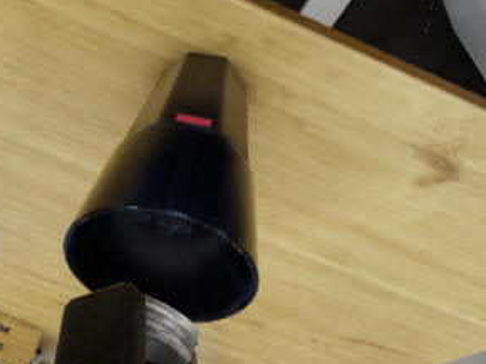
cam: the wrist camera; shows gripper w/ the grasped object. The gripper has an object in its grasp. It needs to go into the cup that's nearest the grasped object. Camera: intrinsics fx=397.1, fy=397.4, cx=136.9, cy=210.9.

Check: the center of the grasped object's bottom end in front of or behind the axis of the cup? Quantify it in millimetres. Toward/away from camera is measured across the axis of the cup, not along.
27 mm in front

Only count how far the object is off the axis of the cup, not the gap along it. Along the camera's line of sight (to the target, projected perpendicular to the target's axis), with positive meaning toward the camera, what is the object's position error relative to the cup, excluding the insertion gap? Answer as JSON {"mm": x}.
{"mm": 27}

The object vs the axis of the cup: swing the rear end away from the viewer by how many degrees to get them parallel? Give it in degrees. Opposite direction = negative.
-9.1

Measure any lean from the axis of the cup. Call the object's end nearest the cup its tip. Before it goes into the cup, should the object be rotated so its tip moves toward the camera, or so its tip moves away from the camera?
It should be rotated so its tip moves away from the camera.

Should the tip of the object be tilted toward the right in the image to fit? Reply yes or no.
no

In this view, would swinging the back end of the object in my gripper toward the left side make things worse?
Yes
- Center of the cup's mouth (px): (155, 274)
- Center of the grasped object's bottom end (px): (148, 315)
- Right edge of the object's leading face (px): (198, 337)
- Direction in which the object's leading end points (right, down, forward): [0.40, -0.77, 0.49]
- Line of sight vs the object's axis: 73.0°
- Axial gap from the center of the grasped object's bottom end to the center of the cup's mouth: 31 mm
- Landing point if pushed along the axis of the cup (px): (167, 233)
